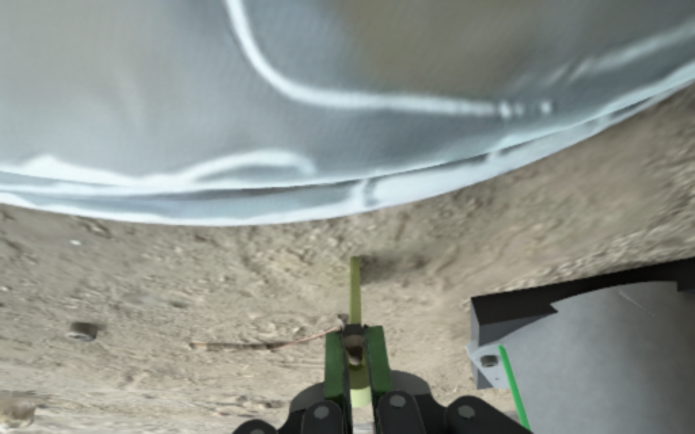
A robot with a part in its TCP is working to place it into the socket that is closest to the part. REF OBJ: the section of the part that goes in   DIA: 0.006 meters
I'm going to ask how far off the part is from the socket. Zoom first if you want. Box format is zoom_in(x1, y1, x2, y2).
zoom_in(290, 270, 430, 410)
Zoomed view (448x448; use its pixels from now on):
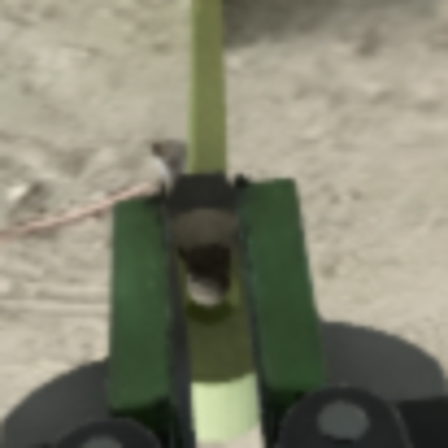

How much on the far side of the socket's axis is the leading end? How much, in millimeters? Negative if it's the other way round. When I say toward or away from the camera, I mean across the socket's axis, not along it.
+0.4

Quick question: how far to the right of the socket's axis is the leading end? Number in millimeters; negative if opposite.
+0.1

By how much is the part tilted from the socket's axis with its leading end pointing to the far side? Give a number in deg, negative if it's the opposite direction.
-5

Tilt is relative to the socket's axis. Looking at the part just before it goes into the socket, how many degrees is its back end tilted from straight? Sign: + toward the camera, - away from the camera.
-5°
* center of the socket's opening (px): (208, 293)
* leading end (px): (208, 285)
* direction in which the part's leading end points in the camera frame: [0.05, 0.67, 0.74]
